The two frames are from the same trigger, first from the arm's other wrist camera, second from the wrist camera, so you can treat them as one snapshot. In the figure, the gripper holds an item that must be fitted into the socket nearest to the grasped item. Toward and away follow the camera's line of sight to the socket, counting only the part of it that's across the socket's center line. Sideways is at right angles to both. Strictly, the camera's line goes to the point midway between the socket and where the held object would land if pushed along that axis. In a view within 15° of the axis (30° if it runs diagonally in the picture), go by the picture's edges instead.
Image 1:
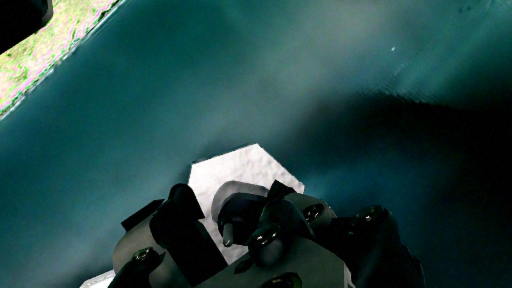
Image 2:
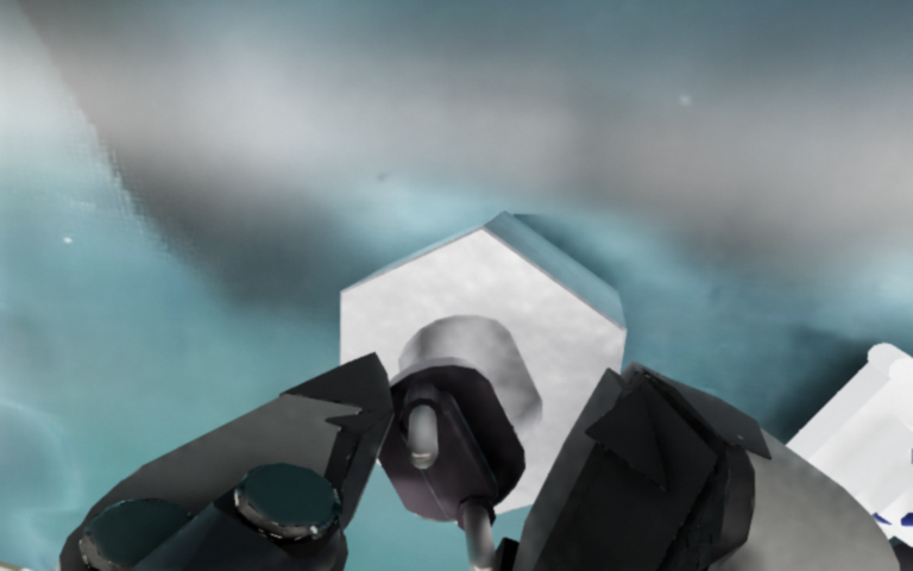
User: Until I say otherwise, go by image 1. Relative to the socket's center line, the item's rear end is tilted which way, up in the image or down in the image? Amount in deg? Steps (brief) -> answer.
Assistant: Leading end at (248, 216)
10 mm back along its center line: (249, 226)
If it were straight, that would be at (252, 220)
The difference has a component of 6.2 px down in the image
At about 2.25 px/mm, that's 6.2 / 2.25 = 2.8 mm
Its rear end leans asin(2.8 / 10) = 16° that way, so its leading end points up in the image
=> down, 16°
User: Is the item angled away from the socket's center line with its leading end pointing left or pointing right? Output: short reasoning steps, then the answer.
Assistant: Leading end at (248, 216)
10 mm back along its center line: (249, 226)
If it were straight, that would be at (252, 220)
The difference has a component of 2.3 px left
At about 2.23 px/mm, that's 2.3 / 2.23 = 1.0 mm
Its rear end leans asin(1.0 / 10) = 6° that way, so its leading end points right
=> right
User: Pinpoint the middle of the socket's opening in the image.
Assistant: (243, 209)
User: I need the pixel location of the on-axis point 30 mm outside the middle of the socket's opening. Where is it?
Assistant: (251, 220)
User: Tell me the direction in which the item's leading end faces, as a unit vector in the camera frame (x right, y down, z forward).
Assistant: [-0.05, -0.27, 0.96]
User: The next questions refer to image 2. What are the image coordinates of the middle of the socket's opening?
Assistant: (469, 387)
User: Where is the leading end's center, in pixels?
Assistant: (446, 431)
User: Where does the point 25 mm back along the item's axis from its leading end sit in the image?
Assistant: (453, 506)
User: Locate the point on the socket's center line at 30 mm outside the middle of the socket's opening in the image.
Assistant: (432, 461)
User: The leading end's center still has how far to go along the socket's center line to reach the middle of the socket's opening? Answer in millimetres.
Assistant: 20.0 mm
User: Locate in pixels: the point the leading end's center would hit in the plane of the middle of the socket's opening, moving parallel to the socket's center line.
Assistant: (468, 387)
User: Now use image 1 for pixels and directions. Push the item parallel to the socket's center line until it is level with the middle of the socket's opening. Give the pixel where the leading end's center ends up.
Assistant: (243, 209)
